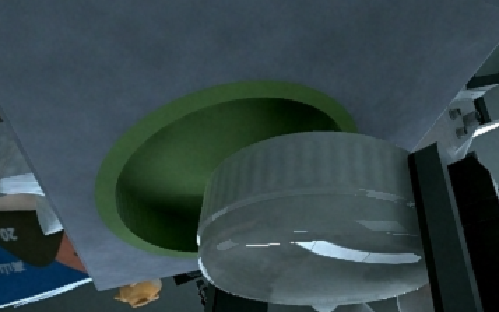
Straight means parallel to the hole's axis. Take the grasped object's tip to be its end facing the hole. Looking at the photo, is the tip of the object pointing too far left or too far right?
It's pointing too far right.
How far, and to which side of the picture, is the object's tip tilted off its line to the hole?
22° to the right
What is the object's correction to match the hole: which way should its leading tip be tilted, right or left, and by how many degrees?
Left, 22 degrees
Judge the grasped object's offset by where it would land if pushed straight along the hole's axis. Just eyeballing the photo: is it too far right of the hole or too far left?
It's too far right.
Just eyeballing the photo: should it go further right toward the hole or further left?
It should go further left.
